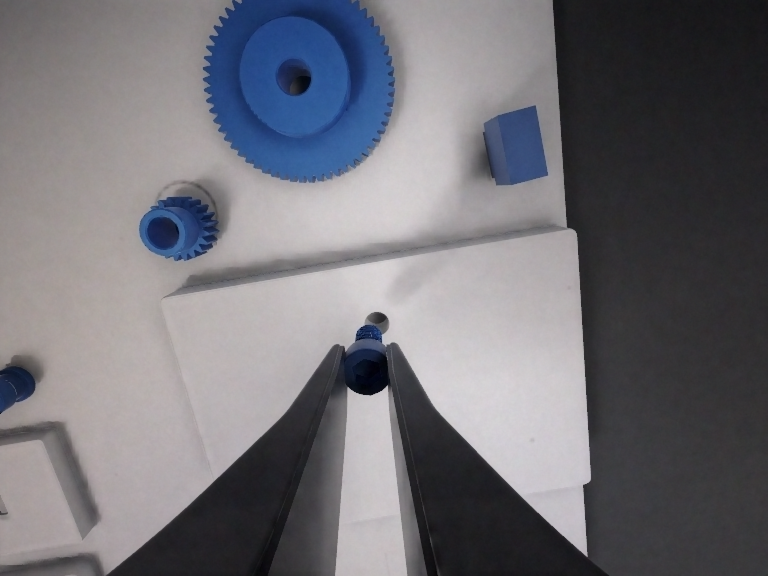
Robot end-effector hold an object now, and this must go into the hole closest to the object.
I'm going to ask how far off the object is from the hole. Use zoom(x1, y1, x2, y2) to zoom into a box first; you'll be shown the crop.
zoom(320, 300, 420, 400)
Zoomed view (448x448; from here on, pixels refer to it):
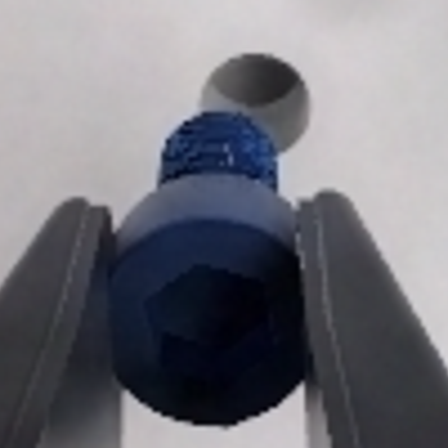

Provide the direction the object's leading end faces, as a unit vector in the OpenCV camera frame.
[-0.01, -0.22, 0.98]

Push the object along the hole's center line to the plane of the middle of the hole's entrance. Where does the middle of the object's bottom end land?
[221, 81]

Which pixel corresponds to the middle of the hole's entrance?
[255, 107]

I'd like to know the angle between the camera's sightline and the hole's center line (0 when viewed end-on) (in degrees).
18.4

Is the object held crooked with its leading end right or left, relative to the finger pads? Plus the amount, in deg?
0.3 deg right

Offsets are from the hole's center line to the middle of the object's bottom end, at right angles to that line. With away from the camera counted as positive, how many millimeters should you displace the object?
2.2 mm

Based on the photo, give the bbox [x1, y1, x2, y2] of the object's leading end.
[160, 107, 276, 218]

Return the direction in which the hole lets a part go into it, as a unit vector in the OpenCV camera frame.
[-0.02, -0.23, 0.97]

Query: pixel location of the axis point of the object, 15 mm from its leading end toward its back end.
[213, 240]

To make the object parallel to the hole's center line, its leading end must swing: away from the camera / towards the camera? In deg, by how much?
1.1 deg towards

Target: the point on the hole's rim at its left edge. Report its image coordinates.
[199, 107]

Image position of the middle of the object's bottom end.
[218, 163]
